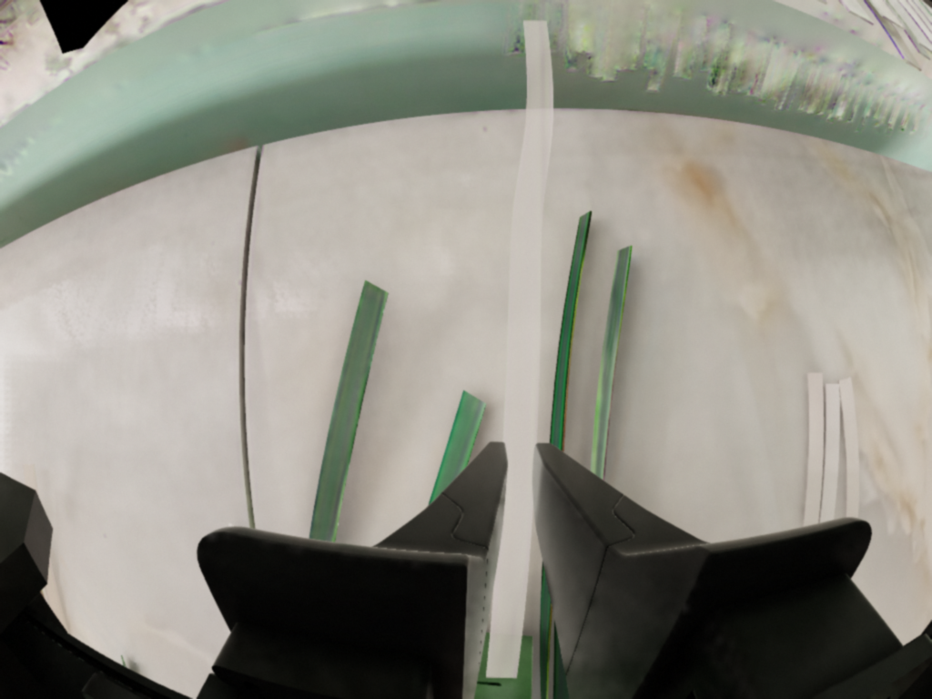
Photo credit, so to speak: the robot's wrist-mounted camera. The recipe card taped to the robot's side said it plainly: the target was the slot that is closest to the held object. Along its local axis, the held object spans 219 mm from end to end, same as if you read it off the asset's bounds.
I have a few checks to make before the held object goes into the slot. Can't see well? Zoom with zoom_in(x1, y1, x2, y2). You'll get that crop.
zoom_in(430, 579, 550, 699)
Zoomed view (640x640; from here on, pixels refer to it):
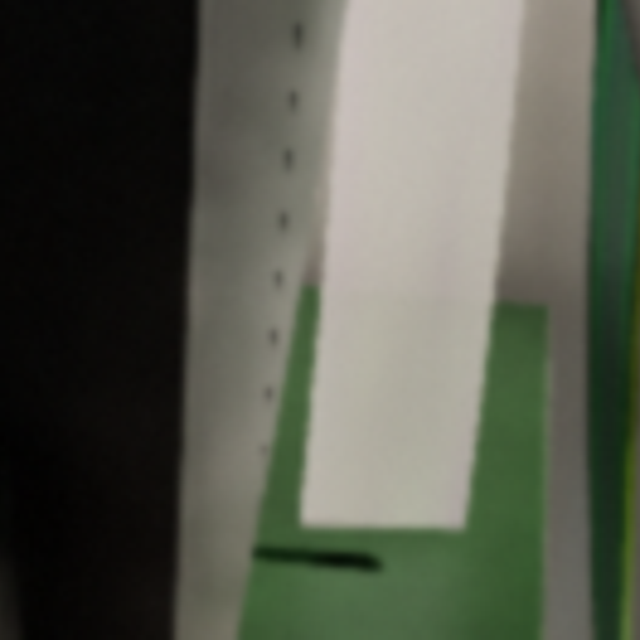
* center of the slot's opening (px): (286, 554)
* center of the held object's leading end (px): (381, 526)
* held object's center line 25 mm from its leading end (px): (432, 150)
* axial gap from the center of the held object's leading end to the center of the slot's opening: 0.1 cm
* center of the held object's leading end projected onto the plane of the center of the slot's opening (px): (380, 537)
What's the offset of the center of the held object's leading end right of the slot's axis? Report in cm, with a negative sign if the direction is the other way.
+0.5
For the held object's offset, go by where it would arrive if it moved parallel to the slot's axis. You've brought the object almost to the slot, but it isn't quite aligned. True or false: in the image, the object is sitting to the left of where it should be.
False
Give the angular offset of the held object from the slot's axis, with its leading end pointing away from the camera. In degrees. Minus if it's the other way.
+1.7
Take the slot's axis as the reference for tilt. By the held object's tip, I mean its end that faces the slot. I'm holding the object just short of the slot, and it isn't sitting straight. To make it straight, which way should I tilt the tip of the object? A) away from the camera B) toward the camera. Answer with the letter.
B
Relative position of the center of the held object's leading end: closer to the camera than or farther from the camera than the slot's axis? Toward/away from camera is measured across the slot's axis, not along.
farther
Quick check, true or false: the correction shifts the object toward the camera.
True
